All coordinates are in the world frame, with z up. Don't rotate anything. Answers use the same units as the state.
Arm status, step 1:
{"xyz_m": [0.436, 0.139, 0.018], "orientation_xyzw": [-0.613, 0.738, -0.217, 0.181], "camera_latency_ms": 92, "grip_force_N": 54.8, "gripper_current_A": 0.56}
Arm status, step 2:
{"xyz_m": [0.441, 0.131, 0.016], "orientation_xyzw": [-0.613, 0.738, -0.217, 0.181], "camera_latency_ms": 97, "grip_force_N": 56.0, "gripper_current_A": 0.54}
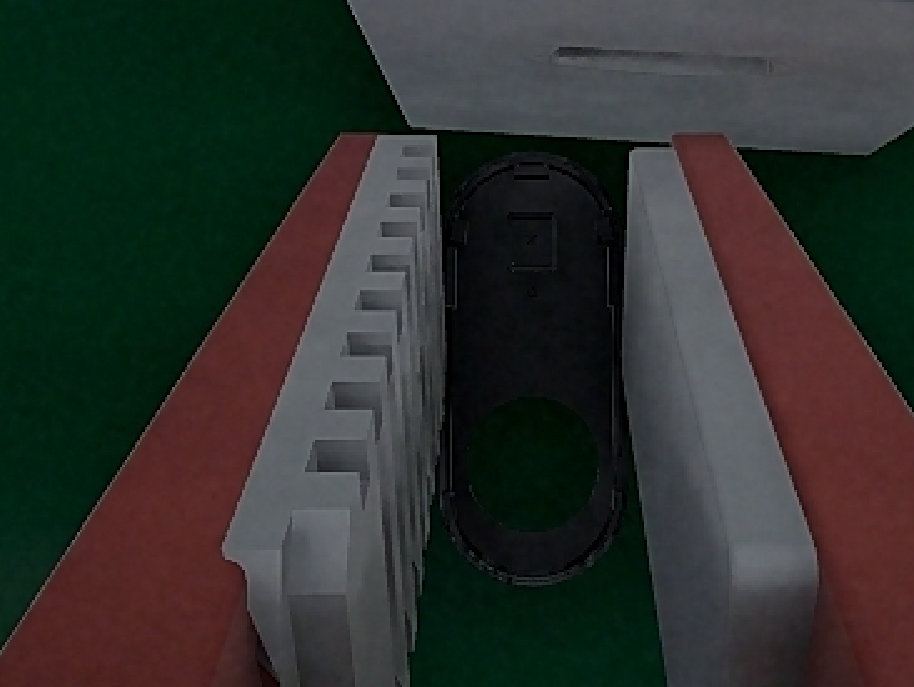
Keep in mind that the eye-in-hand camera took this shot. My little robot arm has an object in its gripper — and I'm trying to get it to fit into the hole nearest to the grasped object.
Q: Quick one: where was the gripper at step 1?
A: [0.436, 0.139, 0.018]
